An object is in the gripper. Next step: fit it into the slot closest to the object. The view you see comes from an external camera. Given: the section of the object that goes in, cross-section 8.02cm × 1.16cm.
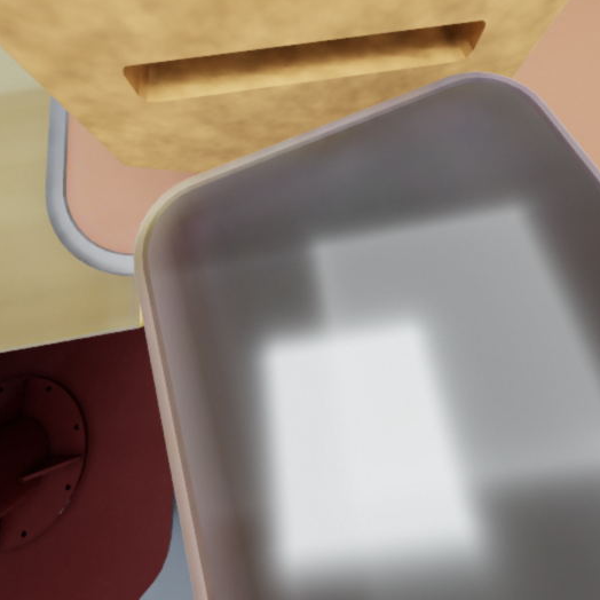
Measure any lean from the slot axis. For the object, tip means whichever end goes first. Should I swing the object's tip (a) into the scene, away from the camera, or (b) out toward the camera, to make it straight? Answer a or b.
a
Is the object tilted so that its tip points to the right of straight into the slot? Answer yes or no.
no
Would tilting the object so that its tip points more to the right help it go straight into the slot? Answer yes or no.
yes
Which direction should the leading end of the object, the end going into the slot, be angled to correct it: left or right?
right
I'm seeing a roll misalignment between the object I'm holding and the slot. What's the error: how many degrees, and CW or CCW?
4.7° CCW
